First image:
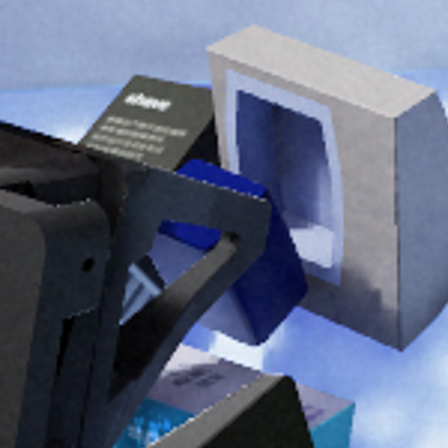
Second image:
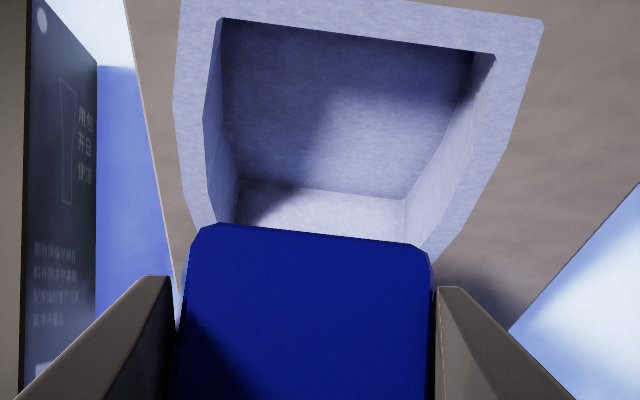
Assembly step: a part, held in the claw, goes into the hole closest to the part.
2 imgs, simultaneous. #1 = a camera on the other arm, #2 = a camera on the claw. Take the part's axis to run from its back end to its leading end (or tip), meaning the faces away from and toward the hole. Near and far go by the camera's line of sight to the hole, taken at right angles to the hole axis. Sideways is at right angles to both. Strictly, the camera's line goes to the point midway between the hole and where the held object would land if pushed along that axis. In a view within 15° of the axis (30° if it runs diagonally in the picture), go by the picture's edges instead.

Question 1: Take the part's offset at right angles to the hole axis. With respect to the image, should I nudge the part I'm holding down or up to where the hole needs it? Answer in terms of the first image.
up

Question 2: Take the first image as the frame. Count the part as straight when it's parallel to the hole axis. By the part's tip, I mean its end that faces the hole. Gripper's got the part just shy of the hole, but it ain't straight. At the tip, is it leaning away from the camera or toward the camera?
Toward

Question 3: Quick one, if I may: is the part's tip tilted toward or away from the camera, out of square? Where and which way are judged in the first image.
Toward

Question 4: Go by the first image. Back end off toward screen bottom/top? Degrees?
Toward screen bottom, 12.4°

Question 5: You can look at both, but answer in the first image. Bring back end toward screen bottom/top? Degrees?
Toward screen top, 12.4°

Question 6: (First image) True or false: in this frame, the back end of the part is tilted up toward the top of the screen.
False

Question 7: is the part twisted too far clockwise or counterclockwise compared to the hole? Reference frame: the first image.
clockwise

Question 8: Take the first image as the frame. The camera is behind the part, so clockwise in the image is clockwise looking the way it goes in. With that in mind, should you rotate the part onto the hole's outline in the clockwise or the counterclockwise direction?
Rotate it in the counterclockwise direction.

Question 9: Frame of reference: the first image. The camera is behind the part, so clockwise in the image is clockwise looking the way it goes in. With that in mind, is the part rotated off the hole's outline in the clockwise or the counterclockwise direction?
It's rotated off in the clockwise direction.

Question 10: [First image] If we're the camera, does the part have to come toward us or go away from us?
toward us
